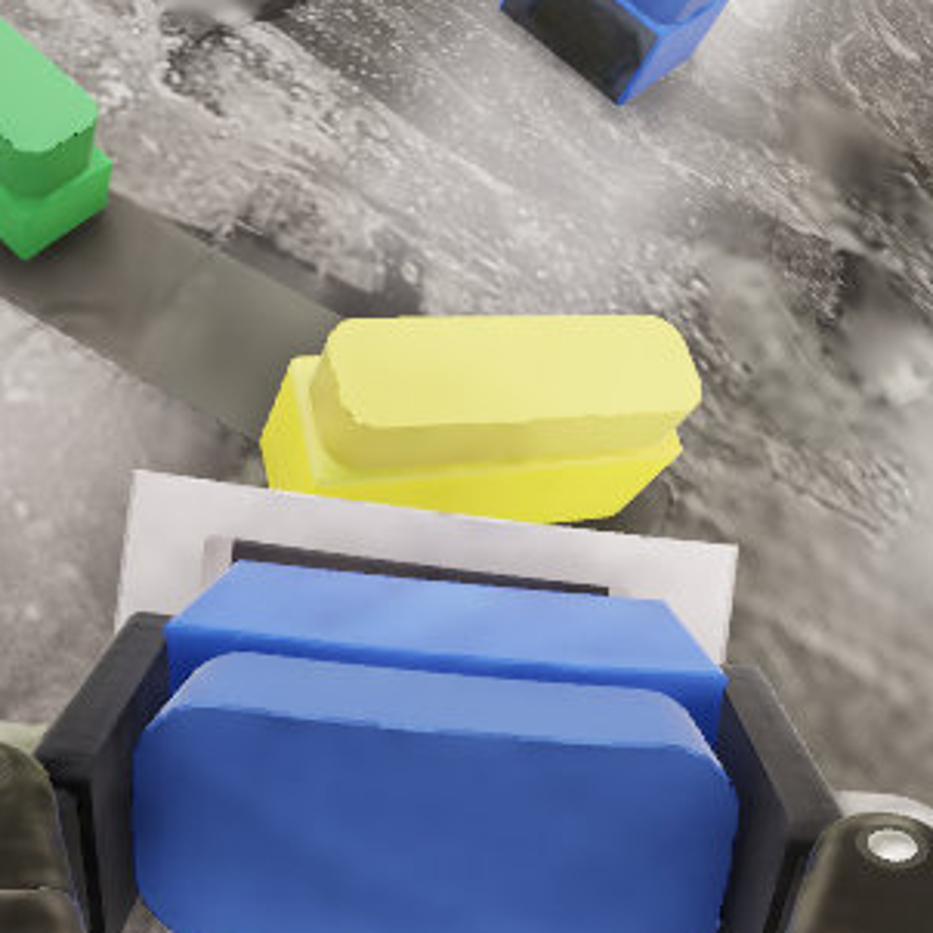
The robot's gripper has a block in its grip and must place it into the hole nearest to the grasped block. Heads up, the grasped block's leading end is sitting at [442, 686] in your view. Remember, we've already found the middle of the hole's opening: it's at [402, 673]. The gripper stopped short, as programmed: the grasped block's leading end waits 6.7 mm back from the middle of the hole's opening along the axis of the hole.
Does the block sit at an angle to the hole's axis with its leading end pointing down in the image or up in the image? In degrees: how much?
Up, 9.0 degrees
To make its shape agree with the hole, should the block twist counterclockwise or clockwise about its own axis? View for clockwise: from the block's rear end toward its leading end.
Clockwise
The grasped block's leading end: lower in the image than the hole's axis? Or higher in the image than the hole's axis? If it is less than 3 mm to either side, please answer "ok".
ok
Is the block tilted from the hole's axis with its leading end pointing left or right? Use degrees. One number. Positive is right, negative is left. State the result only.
0.2
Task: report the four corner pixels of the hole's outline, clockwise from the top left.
[205, 533], [630, 588], [603, 802], [182, 747]
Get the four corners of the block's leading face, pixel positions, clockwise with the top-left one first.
[233, 558], [670, 600], [643, 799], [224, 761]
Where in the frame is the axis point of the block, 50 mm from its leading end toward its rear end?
[432, 834]
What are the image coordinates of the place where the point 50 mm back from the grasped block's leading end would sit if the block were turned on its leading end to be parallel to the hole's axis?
[433, 761]
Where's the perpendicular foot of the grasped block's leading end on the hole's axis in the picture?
[400, 679]
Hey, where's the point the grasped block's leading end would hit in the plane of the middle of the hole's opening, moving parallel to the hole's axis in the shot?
[443, 680]
